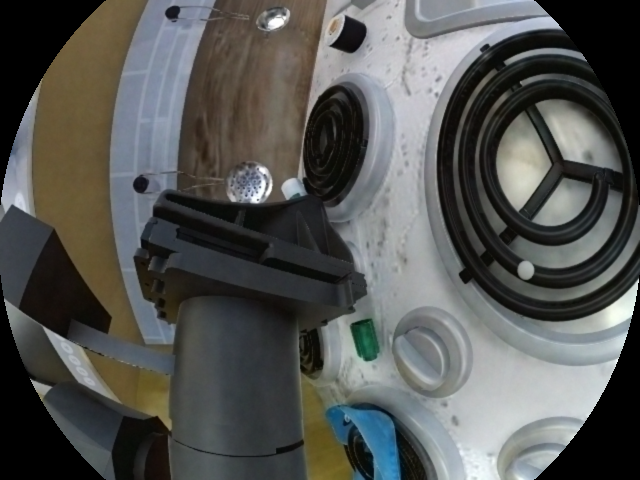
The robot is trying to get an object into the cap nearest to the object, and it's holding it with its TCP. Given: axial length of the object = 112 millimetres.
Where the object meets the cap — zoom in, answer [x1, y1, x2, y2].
[310, 260, 410, 360]
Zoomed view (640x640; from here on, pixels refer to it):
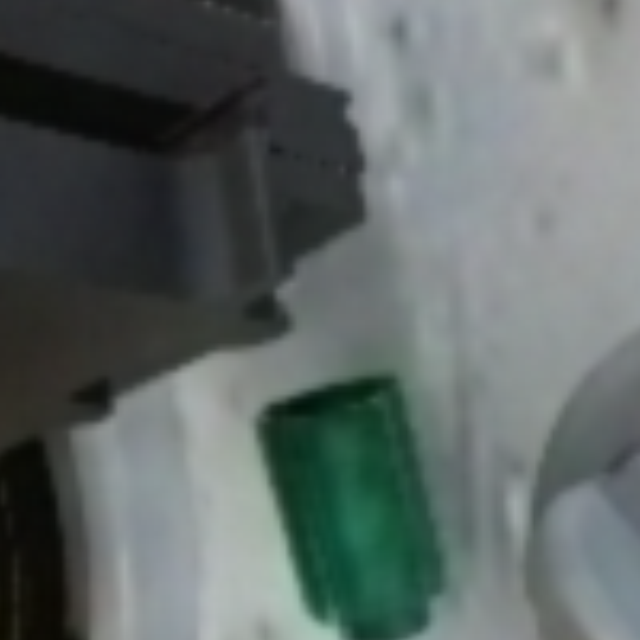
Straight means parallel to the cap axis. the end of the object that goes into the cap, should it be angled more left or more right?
left
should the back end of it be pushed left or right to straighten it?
right
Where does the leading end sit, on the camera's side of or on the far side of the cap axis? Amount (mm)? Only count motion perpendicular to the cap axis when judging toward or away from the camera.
Unclear from this view: probably between 10.0 mm to the camera's side and 6.0 mm to the far side. A closer look or another angle would help.
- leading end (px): (280, 337)
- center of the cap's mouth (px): (329, 397)
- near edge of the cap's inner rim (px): (333, 410)
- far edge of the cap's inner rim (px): (326, 386)
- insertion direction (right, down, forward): [0.24, 0.95, -0.21]
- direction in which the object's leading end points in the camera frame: [0.41, 0.84, -0.36]
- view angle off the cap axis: 79 deg
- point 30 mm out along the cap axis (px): (259, 124)
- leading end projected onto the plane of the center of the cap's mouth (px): (298, 407)
